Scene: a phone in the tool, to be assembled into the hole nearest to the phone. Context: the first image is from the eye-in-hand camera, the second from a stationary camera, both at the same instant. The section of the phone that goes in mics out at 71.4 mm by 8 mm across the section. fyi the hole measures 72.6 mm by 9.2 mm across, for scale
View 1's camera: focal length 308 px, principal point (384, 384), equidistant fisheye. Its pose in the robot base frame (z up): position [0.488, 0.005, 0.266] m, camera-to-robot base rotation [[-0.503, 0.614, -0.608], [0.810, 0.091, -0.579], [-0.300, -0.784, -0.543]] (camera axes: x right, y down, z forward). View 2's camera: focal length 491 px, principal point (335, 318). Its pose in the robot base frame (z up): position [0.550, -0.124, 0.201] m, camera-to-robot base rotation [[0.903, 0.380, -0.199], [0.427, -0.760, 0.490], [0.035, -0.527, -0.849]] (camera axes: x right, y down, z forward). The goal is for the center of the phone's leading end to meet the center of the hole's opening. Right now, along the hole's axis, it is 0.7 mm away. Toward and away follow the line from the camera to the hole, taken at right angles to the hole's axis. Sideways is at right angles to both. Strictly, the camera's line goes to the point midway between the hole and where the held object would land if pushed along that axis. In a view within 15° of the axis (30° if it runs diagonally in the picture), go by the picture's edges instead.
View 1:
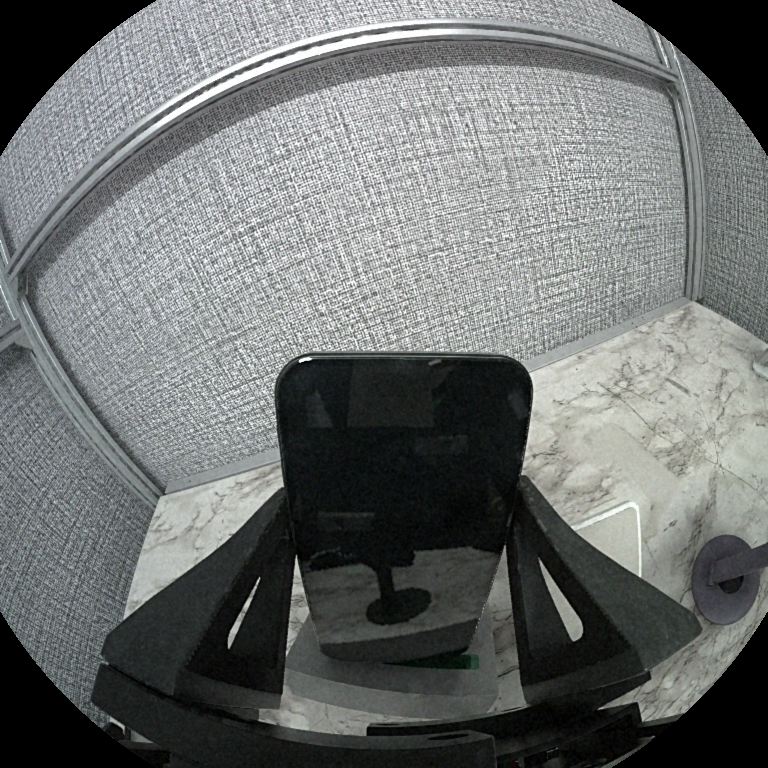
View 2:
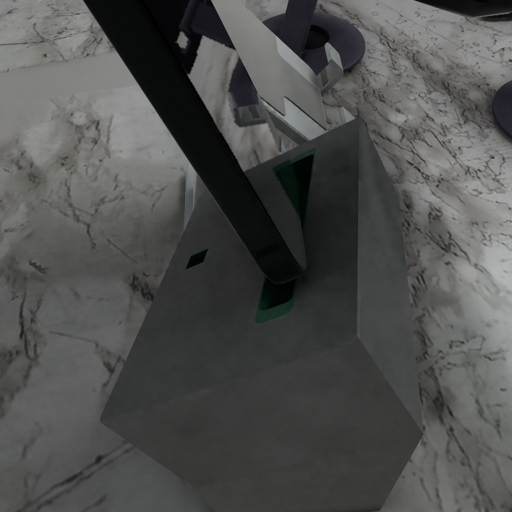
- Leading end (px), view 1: (394, 657)
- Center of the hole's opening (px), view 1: (398, 658)
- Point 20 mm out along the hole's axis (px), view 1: (400, 638)
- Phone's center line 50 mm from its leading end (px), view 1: (398, 603)
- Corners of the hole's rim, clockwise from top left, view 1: (330, 640), (470, 655), (471, 668), (325, 652)
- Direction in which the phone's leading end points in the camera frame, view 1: [-0.01, 0.98, 0.20]
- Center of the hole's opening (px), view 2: (290, 218)
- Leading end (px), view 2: (289, 220)
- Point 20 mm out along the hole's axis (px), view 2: (251, 158)
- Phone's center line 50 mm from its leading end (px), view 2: (184, 34)
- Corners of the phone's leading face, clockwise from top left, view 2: (273, 180), (295, 170), (310, 277), (280, 289)
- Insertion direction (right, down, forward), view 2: [0.45, 0.65, 0.61]
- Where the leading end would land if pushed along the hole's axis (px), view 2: (290, 222)
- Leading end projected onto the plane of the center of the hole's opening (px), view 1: (394, 657)
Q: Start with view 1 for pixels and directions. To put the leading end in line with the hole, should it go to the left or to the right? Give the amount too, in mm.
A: Right, 1.9 mm
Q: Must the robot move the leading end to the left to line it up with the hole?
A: No
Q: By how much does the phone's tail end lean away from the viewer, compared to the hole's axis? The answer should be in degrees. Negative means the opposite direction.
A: -4
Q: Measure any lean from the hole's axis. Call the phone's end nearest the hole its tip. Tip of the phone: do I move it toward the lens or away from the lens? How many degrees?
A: Toward the lens, 4°
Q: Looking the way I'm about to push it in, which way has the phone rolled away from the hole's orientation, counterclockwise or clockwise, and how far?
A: Counterclockwise, 10°.
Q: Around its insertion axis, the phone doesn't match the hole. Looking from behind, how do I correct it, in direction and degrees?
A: Clockwise by 10°
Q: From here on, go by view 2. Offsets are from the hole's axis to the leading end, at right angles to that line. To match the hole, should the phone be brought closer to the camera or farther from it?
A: Farther
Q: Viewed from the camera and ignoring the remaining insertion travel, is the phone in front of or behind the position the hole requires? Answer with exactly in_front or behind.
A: in_front
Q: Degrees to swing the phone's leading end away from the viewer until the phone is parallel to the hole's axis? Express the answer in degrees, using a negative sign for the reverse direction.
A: -1
